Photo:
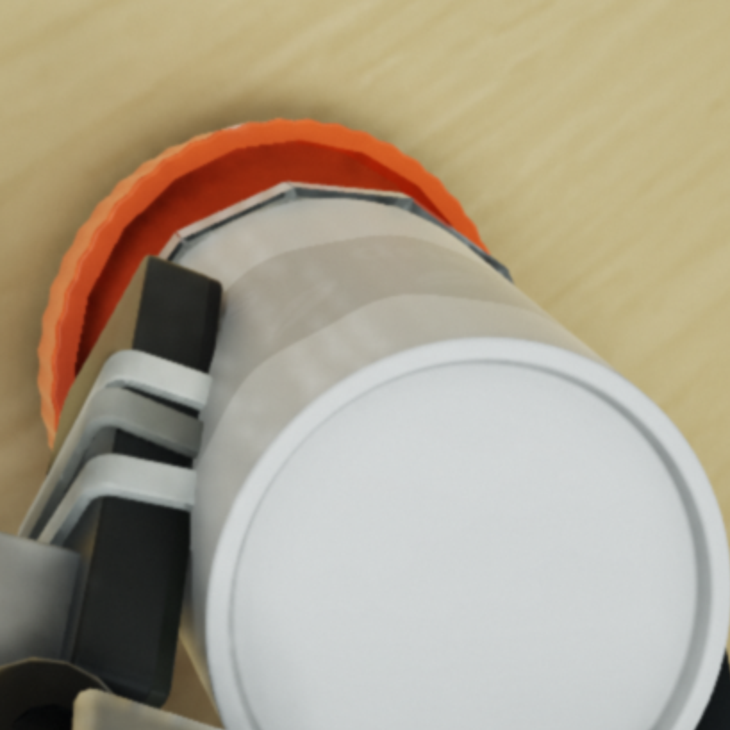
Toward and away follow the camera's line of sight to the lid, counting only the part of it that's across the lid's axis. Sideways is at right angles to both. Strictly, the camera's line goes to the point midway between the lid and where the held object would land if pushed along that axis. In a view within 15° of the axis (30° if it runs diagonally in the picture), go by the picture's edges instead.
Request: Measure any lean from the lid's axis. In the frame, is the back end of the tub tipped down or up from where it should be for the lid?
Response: down
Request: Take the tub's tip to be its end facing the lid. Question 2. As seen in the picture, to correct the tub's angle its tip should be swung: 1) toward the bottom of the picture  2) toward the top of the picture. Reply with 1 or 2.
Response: 1
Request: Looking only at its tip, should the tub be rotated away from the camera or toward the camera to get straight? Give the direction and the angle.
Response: Toward the camera, 8°
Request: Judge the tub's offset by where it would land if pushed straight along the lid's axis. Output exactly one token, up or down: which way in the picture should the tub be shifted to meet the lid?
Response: up
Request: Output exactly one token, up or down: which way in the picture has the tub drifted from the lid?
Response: down
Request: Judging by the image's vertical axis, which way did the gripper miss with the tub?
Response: Down
